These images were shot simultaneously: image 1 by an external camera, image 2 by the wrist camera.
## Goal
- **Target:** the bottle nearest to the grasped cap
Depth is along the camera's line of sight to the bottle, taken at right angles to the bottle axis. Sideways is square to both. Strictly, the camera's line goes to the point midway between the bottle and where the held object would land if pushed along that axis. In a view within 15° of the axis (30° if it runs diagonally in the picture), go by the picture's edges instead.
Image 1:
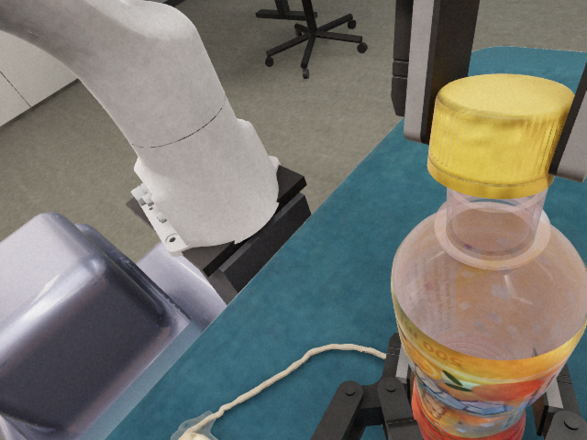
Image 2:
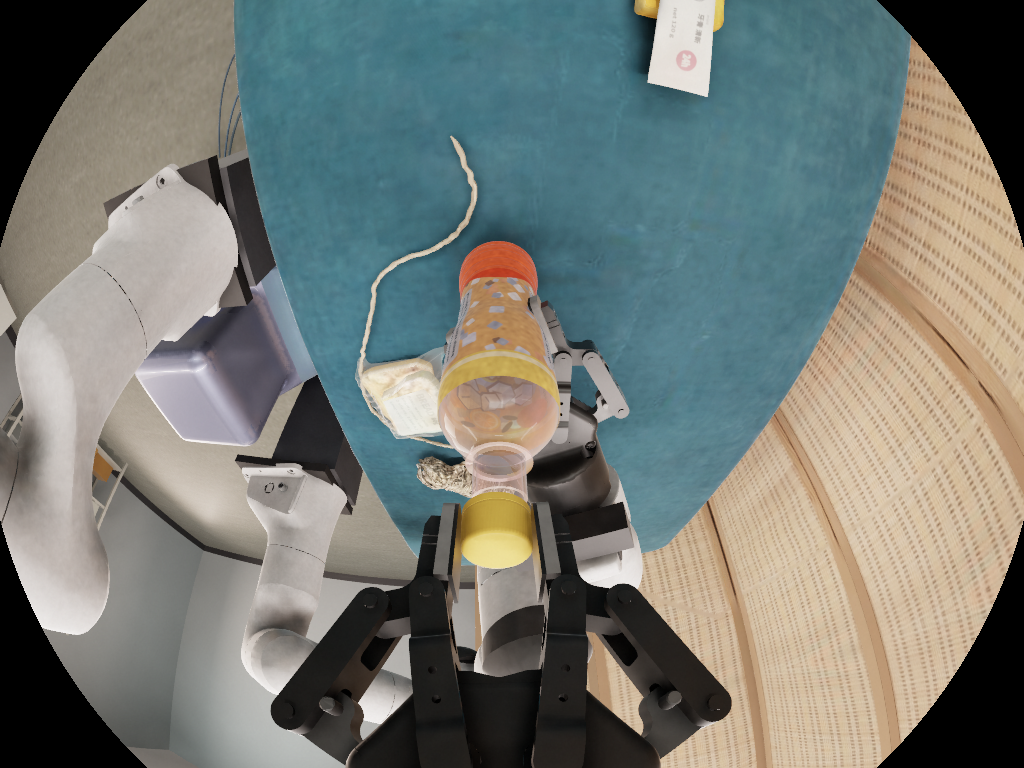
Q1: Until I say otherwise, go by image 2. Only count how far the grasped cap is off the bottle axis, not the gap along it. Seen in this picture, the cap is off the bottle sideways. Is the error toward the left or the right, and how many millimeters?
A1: Toward the left, 2 mm
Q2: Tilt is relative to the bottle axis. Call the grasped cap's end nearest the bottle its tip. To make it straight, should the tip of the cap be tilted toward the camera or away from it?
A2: The tip should be tilted 14° toward the camera.
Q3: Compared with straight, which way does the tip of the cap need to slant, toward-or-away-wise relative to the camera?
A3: Toward the camera
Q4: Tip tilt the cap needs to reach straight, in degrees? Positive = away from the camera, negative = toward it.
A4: -14°
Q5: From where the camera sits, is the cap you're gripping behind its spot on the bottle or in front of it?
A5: Behind
